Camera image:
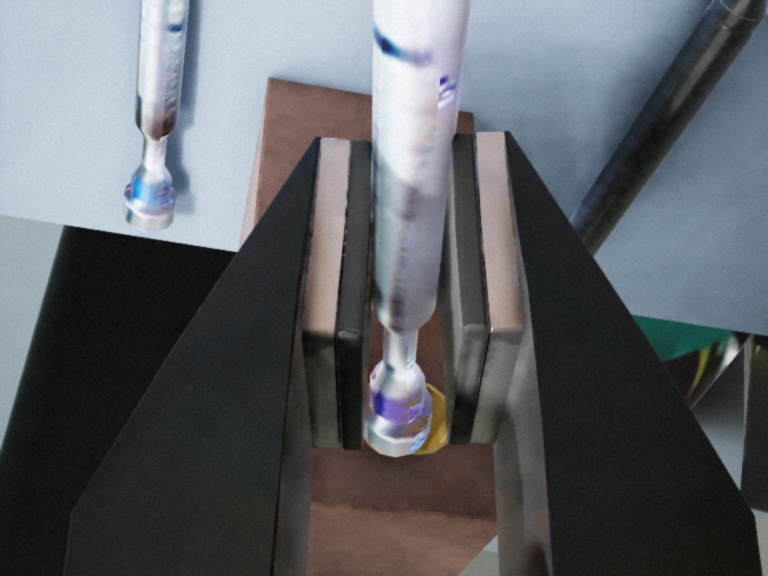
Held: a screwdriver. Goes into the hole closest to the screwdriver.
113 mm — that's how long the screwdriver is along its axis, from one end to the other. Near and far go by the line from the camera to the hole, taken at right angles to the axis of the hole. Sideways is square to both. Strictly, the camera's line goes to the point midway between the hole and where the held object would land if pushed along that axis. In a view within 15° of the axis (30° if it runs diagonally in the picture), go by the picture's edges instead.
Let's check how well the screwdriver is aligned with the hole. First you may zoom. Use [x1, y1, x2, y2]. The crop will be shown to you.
[240, 236, 580, 576]
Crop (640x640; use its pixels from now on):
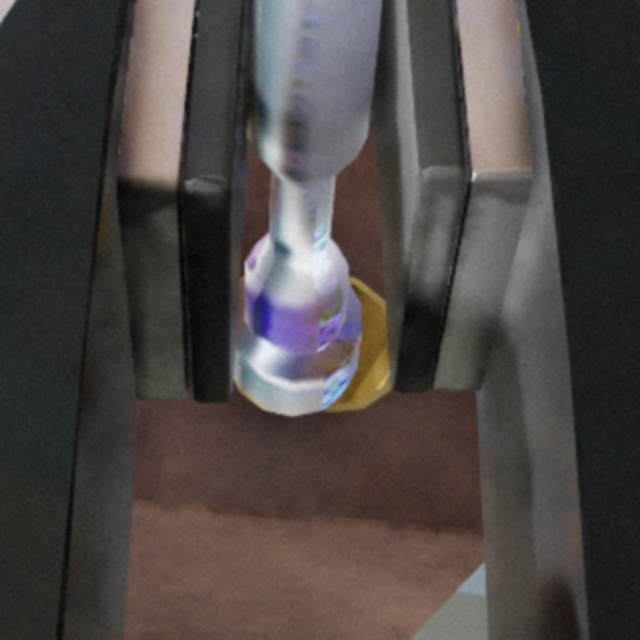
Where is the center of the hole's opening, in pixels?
[327, 338]
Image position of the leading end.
[292, 354]
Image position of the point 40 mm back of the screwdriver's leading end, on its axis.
[306, 72]
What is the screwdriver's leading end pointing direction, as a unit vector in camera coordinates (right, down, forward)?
[-0.01, 0.55, 0.83]
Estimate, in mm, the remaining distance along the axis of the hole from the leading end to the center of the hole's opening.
14.1 mm
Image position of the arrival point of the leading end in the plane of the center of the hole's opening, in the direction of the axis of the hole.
[252, 426]
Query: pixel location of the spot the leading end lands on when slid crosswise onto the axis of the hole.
[371, 262]
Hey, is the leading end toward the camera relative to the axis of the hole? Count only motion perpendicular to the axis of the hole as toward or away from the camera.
yes
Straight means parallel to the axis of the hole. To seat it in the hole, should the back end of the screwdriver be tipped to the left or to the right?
right
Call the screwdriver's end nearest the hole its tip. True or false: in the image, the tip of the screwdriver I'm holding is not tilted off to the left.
True
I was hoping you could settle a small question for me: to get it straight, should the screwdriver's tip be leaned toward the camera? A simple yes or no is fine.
Yes
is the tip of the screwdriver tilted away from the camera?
yes
